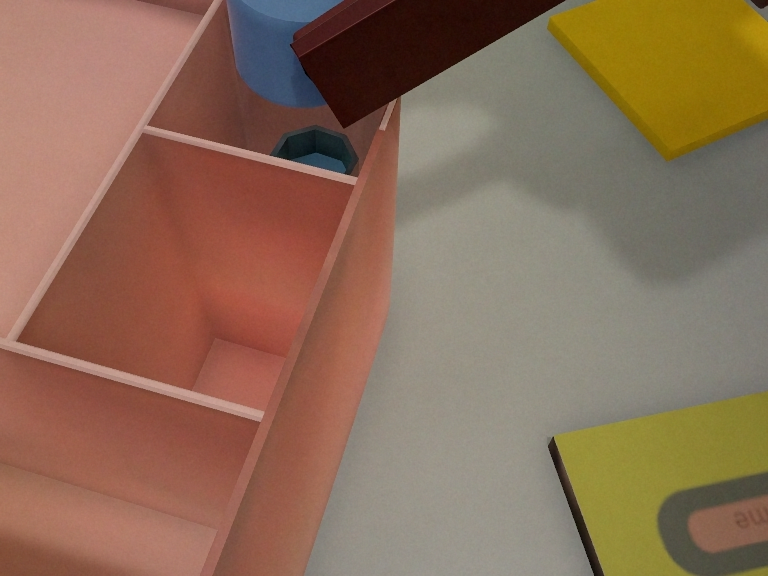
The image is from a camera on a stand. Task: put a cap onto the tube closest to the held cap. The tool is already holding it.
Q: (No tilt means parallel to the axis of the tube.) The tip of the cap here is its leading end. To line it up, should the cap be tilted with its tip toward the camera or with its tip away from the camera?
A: Tilt it 2° with its tip away from the camera.
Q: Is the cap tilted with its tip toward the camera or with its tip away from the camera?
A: It's tilted 2° with its tip toward the camera.
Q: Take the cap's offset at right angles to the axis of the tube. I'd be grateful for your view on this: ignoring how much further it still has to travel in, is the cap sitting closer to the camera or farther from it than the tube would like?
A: closer
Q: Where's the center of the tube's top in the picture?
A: (313, 157)
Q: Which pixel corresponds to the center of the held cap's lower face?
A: (300, 66)
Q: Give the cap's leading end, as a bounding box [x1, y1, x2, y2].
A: [236, 25, 363, 111]
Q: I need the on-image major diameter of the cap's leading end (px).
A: 127 px
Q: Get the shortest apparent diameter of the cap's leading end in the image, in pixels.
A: 85 px
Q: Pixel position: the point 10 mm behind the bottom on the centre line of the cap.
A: (301, 25)
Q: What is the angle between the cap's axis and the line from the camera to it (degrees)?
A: 49 degrees
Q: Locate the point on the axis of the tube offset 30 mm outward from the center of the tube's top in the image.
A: (308, 58)
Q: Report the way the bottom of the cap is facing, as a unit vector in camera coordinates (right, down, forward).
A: [-0.09, 0.56, 0.82]
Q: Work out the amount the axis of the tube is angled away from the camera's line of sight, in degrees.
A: 41 degrees
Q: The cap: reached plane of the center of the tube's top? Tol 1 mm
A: no
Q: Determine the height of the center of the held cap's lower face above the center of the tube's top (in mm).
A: 28.8 mm
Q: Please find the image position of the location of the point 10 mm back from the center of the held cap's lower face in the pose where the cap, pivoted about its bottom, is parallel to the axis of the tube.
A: (298, 27)
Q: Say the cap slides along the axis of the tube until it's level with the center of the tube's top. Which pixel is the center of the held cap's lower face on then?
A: (306, 160)
